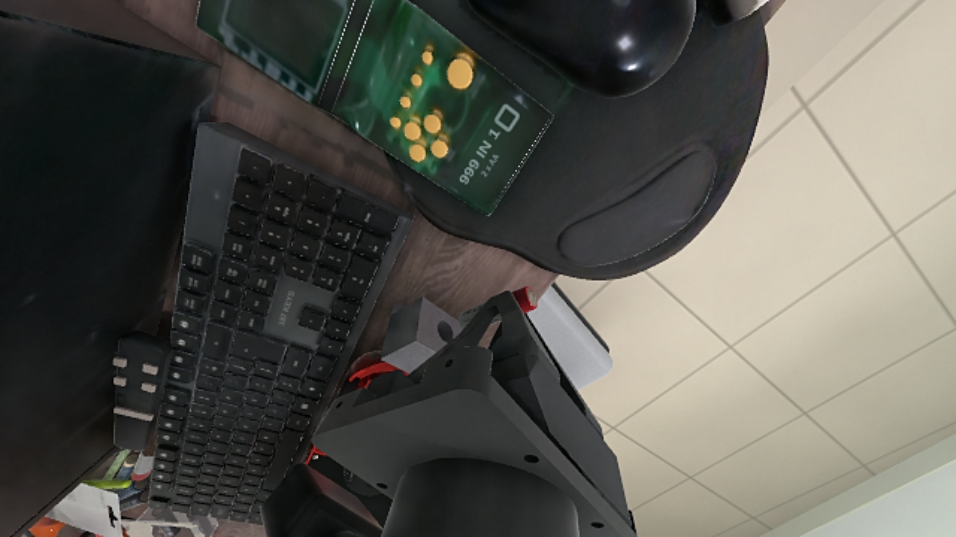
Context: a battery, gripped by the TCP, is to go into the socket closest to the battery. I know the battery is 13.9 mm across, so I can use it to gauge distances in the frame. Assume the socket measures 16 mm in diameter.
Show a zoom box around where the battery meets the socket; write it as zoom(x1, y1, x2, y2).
zoom(370, 240, 530, 400)
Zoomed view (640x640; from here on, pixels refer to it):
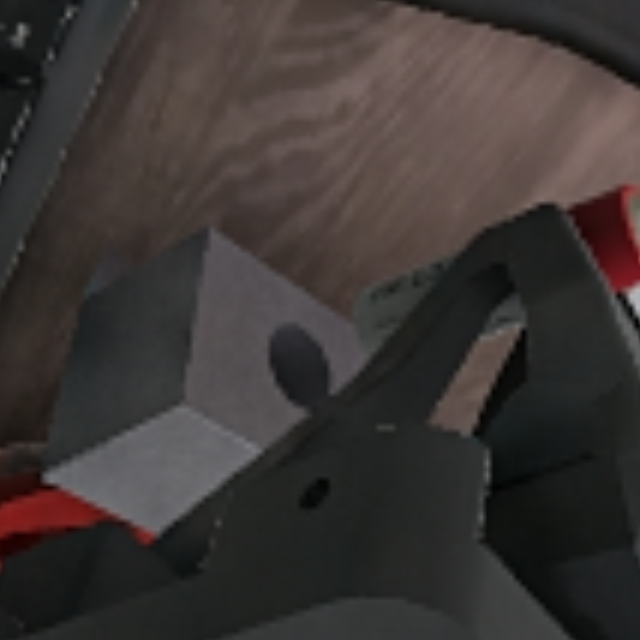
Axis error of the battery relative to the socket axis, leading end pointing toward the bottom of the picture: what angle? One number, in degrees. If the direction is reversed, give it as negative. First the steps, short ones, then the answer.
Leading end at (378, 330)
30 mm back along its center line: (536, 270)
If it were straight, that would be at (529, 254)
The difference has a component of 17.1 px toward the bottom of the picture
At about 6.75 px/mm, that's 17.1 / 6.75 = 2.5 mm
Its tail end leans asin(2.5 / 30) = 5° that way, so its leading end points toward the top of the picture
Answer: -5
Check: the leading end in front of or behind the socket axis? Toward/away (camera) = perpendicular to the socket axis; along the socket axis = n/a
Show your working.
Leading end at (378, 330), socket at (300, 366)
Gap along the axis ≈ 23.1 mm
Pushed straight in, it lands at (275, 381)
Its miss has a component of 29.3 px toward the viewer
Scale that way ≈ 3.61 px/mm
Offset = 29.3 / 3.61 = 8.1 mm
Answer: In front
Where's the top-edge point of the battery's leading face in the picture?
(362, 289)
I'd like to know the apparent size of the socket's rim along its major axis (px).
92
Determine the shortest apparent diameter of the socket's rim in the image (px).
56
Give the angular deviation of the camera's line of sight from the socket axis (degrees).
53
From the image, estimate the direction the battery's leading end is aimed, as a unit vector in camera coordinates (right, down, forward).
[-0.81, 0.38, 0.46]
